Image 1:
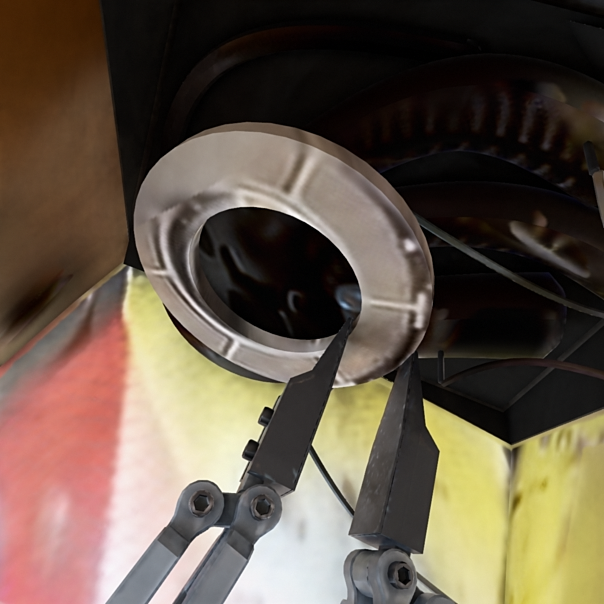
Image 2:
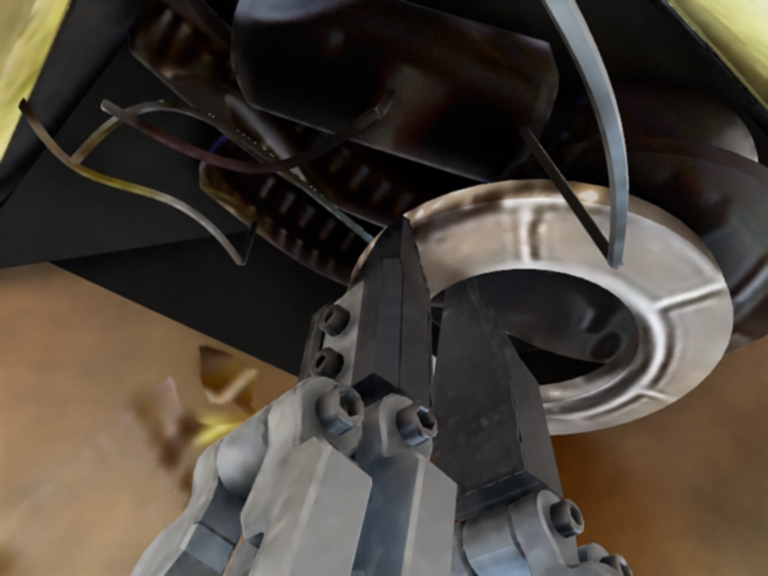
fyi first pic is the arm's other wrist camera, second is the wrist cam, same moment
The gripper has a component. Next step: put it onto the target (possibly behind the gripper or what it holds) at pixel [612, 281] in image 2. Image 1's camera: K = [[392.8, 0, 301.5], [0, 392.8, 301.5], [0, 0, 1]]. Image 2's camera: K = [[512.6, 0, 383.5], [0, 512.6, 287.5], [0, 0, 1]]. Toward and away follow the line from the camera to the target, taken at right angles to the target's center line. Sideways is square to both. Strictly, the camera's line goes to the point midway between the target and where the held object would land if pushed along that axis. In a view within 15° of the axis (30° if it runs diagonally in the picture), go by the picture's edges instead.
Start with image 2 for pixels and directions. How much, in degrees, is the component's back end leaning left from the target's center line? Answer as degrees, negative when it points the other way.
-9.4
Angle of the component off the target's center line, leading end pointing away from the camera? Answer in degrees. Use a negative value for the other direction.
5.8
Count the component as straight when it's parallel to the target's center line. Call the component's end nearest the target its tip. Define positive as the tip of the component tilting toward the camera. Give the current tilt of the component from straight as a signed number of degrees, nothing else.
-5.8
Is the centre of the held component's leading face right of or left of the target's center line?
left
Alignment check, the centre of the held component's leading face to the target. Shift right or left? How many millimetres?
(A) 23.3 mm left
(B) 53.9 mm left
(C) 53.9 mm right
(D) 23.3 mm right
D
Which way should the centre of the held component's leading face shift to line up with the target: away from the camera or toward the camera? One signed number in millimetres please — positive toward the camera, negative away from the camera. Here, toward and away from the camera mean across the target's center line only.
9.8
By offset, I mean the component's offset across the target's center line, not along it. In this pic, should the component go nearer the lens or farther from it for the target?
Nearer
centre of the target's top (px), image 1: x=254, y=302
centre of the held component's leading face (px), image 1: x=278, y=277
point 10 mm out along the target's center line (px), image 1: x=246, y=316
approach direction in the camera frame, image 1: [0.24, -0.52, 0.82]
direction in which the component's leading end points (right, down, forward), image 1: [0.32, -0.65, 0.69]
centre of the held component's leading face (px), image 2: x=519, y=327
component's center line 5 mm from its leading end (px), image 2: x=520, y=341
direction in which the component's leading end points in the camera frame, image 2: [0.15, -0.72, 0.67]
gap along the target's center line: 12.7 mm
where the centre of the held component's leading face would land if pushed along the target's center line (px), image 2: x=525, y=293
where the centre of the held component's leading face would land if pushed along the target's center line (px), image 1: x=288, y=261
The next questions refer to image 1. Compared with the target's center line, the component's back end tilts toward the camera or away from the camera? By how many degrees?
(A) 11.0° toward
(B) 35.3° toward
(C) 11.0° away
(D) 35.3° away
C
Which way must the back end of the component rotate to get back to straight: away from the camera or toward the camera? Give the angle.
Toward the camera, 11.0°
